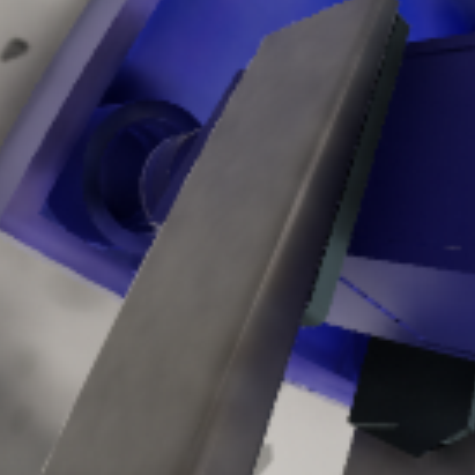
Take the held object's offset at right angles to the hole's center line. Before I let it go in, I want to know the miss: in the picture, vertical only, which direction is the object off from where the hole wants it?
Down
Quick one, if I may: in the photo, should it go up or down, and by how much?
Up, 1.7 mm
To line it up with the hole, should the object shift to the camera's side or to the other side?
the camera's side
